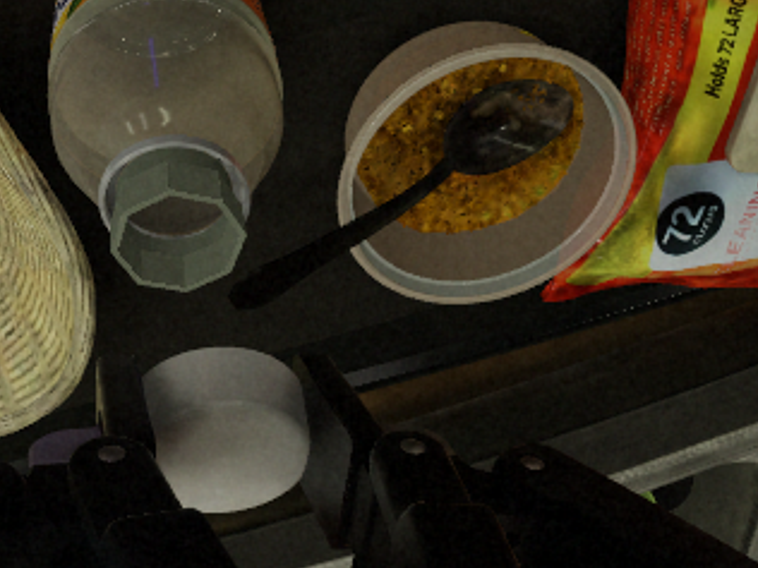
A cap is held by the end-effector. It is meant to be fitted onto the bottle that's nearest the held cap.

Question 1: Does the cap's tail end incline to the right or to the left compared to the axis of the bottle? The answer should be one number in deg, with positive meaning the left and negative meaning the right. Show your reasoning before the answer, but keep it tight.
Leading end at [215, 407]
10 mm back along its center line: [219, 448]
If it were straight, that would be at [220, 449]
The difference has a component of 0.8 px to the left
At about 5.4 px/mm, that's 0.8 / 5.4 = 0.1 mm
Its tail end leans asin(0.1 / 10) = 1° that way, so its leading end points to the right
=> 1
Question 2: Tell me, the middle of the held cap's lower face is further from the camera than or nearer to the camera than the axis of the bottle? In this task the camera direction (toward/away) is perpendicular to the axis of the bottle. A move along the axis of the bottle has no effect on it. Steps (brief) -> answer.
Leading end at [215, 407], bottle at [178, 244]
Gap along the axis ≈ 35.0 mm
Pushed straight on, it lands at [201, 281]
Its miss has a component of 39.9 px further from the camera
Scale that way ≈ 3.45 px/mm
Offset = 39.9 / 3.45 = 11.6 mm
=> Further
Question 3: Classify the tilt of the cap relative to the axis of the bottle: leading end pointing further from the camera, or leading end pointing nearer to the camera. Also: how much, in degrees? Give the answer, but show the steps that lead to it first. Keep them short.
If it were straight, the cap would be seen about 52° from end-on
It's seen about 50° from end-on
Its tail end leans 52 - 50 = 2° nearer to the camera, so its leading end points further from the camera
=> Further, 2°
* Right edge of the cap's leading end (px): [303, 398]
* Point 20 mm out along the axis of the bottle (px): [185, 311]
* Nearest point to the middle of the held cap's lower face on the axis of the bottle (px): [191, 370]
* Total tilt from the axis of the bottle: 1°
